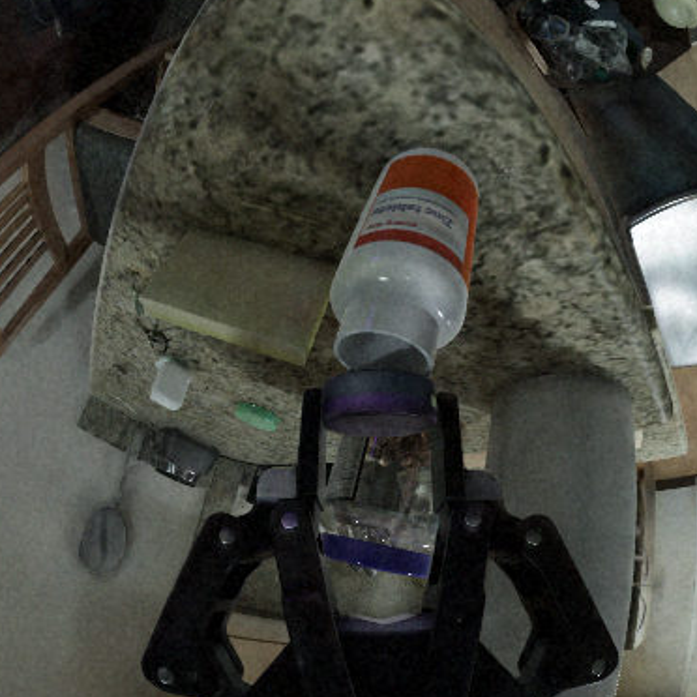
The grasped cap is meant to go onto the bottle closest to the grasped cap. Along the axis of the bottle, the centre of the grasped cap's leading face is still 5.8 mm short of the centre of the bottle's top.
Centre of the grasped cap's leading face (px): [378, 388]
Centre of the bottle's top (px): [382, 359]
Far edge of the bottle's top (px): [377, 382]
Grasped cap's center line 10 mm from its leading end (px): [379, 416]
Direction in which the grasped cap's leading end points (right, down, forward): [-0.03, -0.93, 0.37]
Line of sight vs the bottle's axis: 60.5 degrees
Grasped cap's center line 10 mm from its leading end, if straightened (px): [372, 414]
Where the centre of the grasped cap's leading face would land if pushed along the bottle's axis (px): [382, 373]
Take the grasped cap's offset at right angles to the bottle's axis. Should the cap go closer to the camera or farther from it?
Closer
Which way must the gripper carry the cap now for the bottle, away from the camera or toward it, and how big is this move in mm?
Toward the camera, 10 mm.
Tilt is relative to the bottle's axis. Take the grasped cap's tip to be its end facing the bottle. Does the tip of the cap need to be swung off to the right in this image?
Yes.
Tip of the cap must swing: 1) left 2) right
2
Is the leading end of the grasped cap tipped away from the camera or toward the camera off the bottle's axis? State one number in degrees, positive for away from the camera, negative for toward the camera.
-6.8
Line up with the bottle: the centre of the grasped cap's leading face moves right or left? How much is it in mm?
Left, 1 mm
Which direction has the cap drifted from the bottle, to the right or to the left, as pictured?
It has drifted to the right.
